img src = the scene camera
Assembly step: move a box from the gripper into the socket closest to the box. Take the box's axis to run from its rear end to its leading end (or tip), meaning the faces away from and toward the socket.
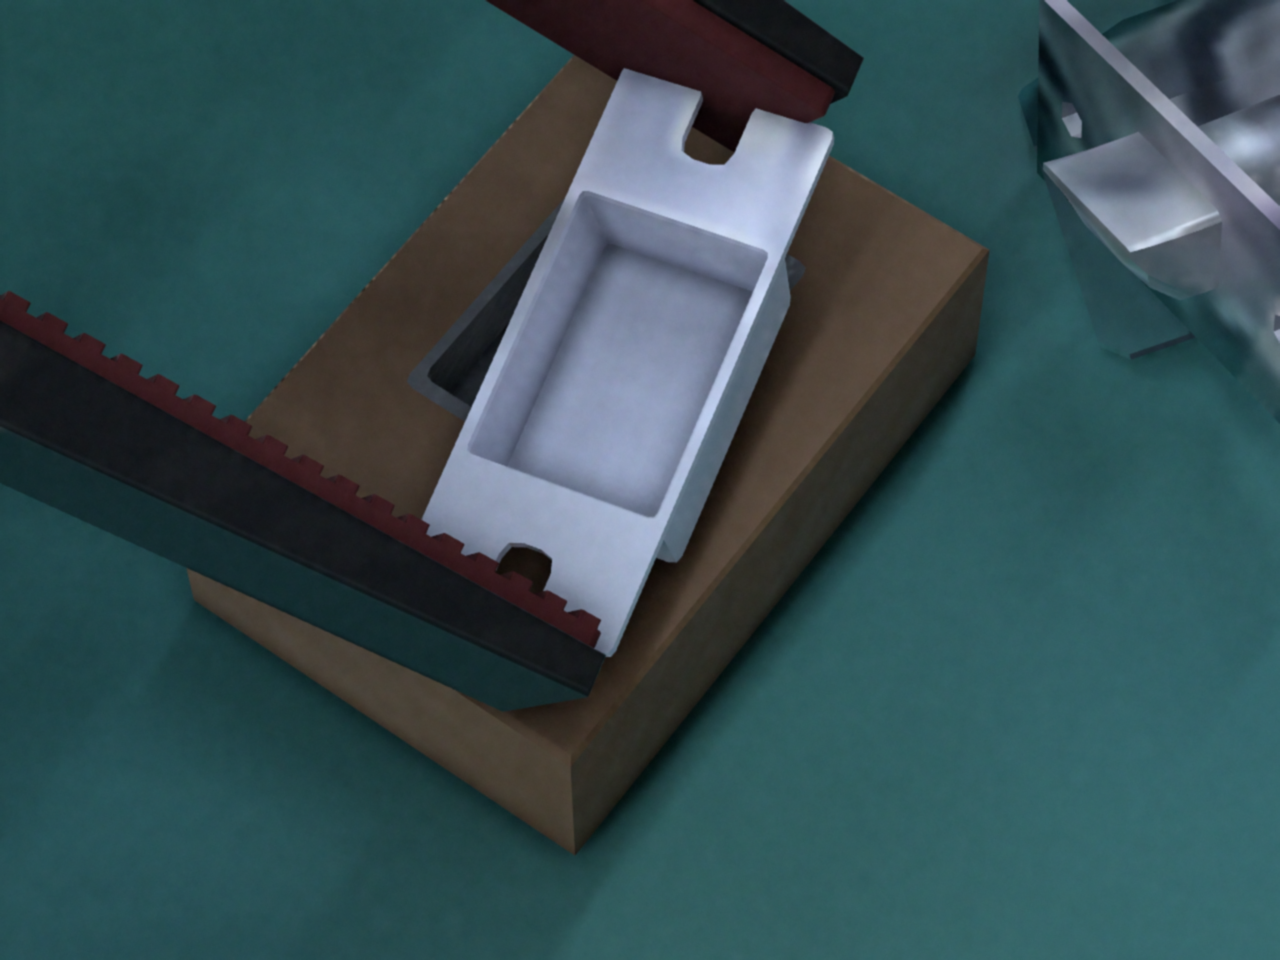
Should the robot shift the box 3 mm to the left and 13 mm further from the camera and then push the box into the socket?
No. Swing the box's rear end 10 deg to the right and 11 deg further from the camera, pivoting on its leading end. Turn it 12 deg clockwise, as seen from its rear end. Then make that move, and push it straight in.
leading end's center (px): [640, 397]
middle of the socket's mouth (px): [607, 324]
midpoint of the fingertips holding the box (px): [700, 392]
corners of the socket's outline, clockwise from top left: [609, 164], [790, 272], [606, 492], [423, 376]
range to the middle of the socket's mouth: 42.4 cm
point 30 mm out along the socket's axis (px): [604, 172]
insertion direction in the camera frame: [0.01, 0.49, 0.87]
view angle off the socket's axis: 32 deg
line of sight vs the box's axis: 22 deg
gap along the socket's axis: 6 mm
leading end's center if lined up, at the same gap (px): [607, 296]
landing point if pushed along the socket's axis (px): [641, 424]
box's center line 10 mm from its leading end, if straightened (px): [640, 349]
